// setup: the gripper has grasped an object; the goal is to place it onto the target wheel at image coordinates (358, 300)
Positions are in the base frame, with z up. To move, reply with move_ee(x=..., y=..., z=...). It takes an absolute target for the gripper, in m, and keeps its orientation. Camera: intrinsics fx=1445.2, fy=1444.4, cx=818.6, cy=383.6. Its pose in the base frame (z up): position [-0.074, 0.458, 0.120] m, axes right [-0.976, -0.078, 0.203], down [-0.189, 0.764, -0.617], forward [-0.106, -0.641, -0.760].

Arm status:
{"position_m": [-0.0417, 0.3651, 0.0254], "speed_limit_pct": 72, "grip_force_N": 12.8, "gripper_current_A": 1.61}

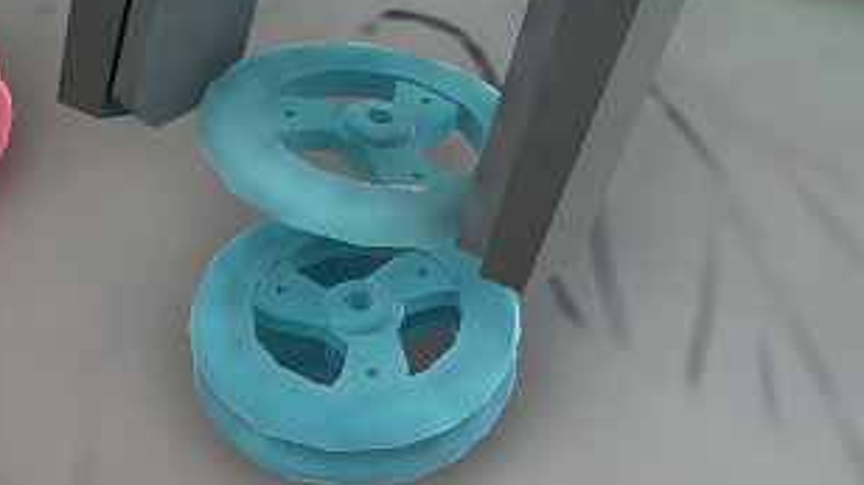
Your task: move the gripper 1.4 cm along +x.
move_ee(x=-0.0277, y=0.3651, z=0.0254)

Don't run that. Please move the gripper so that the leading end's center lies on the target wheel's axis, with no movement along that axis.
move_ee(x=-0.0420, y=0.3728, z=0.0254)
